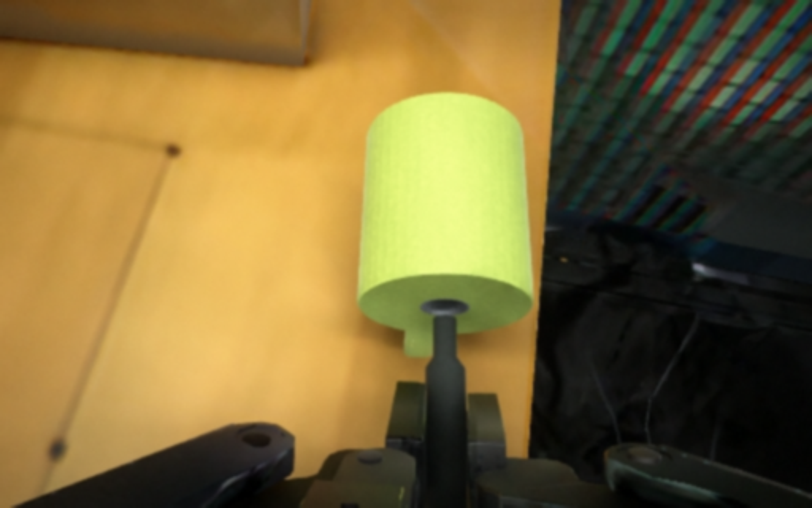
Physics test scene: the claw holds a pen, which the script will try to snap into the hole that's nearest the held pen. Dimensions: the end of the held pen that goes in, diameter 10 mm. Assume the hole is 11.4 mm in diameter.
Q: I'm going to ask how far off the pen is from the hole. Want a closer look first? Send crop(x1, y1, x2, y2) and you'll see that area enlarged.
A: crop(360, 250, 550, 440)
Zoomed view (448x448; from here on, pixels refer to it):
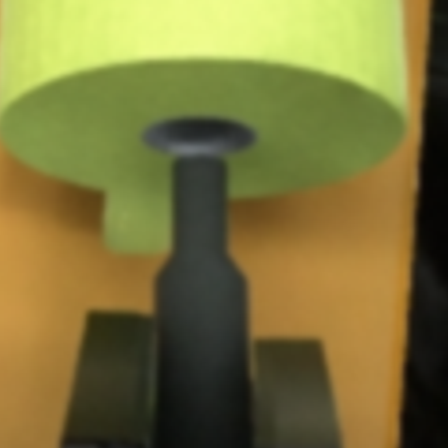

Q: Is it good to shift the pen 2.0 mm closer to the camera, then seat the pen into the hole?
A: Yes. It's already straight, so go ahead.

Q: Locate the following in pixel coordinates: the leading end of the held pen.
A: (199, 164)

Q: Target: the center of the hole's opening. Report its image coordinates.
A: (199, 137)

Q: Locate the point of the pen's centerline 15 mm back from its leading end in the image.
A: (200, 301)

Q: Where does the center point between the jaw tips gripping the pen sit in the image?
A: (208, 408)

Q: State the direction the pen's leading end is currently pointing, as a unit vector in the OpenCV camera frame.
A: [0.02, -0.90, 0.44]

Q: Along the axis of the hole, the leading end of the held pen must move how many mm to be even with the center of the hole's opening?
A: 2.3 mm

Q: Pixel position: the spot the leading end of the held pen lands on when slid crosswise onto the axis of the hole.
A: (199, 157)

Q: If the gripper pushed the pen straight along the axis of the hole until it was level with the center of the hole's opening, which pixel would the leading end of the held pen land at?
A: (199, 143)
